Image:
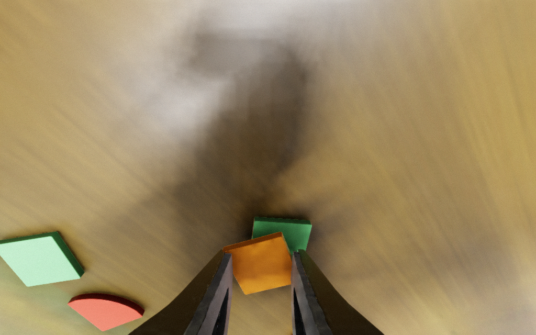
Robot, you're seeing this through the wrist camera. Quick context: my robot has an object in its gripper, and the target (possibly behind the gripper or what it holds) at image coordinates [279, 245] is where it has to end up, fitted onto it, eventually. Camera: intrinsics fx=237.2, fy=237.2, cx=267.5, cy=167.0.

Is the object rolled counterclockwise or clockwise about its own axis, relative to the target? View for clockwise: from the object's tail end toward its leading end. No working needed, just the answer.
counterclockwise

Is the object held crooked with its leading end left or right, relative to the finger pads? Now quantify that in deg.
Unclear from this view: somewhere between 10.0° left and 19.0° right. I'd look again from closer, or from another side.

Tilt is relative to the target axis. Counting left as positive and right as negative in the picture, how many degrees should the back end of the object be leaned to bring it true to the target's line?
-4.6°

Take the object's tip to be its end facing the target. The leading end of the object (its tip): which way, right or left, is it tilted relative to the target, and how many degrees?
Right, 4.6°

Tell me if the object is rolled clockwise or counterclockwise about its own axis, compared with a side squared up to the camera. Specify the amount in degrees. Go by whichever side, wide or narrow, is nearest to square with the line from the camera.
22.9° counterclockwise

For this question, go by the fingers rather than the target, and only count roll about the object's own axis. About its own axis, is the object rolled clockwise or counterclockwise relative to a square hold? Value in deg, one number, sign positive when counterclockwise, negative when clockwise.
21.1

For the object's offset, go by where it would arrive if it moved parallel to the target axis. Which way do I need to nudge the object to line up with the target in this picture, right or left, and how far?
Right, 7.8 mm

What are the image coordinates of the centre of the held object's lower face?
(262, 261)

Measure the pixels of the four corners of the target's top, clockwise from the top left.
(254, 221), (312, 224), (301, 267), (248, 265)

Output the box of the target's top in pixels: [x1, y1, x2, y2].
[248, 221, 312, 267]

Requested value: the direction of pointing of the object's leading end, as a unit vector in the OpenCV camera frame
[0.02, -0.41, 0.91]

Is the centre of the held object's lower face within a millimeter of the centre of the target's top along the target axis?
no

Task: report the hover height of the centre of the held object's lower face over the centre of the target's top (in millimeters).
8.1

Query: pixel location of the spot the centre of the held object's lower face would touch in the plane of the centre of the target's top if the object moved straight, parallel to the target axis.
(261, 247)
